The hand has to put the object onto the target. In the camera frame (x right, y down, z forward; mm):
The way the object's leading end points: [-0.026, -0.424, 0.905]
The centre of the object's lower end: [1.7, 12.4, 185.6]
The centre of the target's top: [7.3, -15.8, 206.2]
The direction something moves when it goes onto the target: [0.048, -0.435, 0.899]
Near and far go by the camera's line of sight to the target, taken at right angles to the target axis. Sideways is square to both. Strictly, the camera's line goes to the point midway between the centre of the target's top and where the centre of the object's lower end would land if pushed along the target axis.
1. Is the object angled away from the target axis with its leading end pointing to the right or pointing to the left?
left
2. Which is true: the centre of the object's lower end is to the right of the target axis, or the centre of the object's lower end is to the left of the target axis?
left
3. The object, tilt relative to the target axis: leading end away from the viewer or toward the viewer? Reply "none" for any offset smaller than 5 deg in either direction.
none
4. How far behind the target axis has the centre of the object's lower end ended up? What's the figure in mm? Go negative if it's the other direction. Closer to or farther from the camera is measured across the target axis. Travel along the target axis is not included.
+16.6
